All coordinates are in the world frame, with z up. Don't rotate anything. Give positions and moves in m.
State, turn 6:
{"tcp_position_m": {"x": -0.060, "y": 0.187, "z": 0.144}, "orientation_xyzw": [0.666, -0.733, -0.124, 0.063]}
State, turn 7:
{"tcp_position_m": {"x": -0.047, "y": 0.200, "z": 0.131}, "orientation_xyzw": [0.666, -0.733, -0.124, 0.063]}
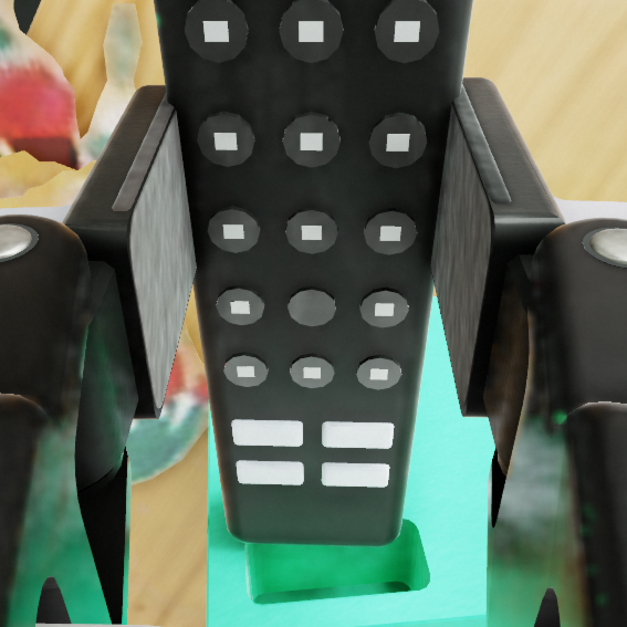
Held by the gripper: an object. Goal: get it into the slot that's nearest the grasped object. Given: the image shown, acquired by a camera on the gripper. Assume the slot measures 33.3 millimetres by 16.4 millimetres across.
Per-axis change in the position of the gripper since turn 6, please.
{"x": 0.013, "y": 0.013, "z": -0.013}
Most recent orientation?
[0.666, -0.733, -0.124, 0.063]
